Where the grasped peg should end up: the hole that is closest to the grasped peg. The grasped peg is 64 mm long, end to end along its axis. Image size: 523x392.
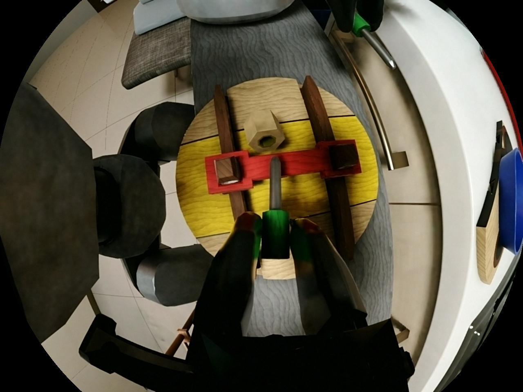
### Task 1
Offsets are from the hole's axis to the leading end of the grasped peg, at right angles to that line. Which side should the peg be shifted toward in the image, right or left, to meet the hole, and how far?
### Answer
Left, 2.2 mm
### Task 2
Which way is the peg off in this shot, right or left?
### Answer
It's off to the right.
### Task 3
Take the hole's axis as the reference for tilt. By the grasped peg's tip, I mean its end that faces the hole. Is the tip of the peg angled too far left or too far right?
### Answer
Too far right
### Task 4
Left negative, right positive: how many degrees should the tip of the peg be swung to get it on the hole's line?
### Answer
-13°
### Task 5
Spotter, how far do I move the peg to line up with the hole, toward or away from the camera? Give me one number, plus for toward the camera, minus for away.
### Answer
-2.1 mm
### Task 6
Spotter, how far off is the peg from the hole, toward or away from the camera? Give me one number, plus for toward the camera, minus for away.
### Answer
+2.1 mm
